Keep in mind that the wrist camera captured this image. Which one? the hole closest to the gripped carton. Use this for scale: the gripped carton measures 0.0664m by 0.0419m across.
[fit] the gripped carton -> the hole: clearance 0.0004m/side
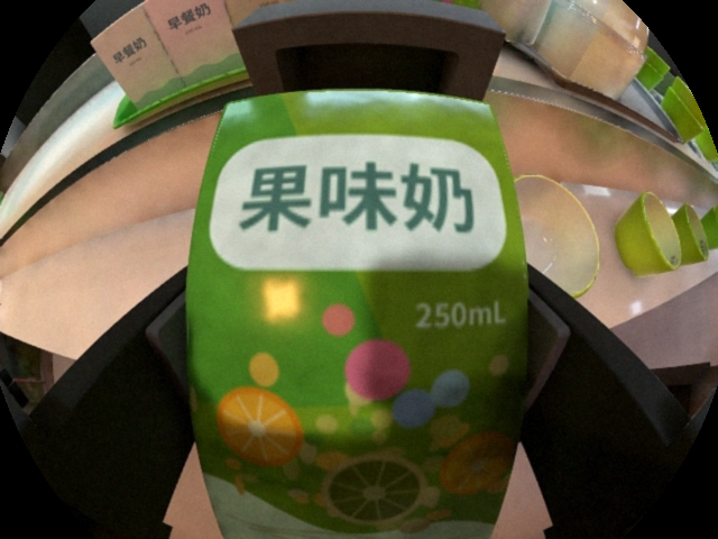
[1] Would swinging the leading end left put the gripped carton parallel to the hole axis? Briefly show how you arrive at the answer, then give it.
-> Leading end at (358, 138)
50 mm back along its center line: (357, 320)
If it were straight, that would be at (334, 317)
The difference has a component of 23.8 px right
At about 4.52 px/mm, that's 23.8 / 4.52 = 5.3 mm
Its back end leans asin(5.3 / 50) = 6° that way, so its leading end points left
Answer: No
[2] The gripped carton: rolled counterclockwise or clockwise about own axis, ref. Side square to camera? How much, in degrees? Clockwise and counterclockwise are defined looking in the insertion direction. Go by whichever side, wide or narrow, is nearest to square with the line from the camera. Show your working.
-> Across its leading end, its midline runs from (251, 145) to (465, 146)
Square to the camera, that would run from (251, 144) to (465, 146)
So it's rolled about 0°
Answer: 0°
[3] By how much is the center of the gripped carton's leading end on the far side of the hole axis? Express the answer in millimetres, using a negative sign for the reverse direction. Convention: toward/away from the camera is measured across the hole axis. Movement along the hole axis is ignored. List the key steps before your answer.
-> Leading end at (358, 138), hole at (365, 90)
Gap along the axis ≈ 36.5 mm
Pushed straight in, it lands at (367, 77)
Its miss has a component of 12.8 px closer to the camera
Scale that way ≈ 2.04 px/mm
Offset = 12.8 / 2.04 = 6.3 mm
Answer: -6.3
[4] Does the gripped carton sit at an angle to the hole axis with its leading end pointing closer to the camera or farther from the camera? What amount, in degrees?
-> Closer, 8°
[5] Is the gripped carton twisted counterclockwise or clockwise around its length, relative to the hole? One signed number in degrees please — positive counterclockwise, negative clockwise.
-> -3
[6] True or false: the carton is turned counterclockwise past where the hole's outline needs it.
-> False
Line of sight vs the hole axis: 33°
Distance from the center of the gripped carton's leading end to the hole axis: 6.3 mm
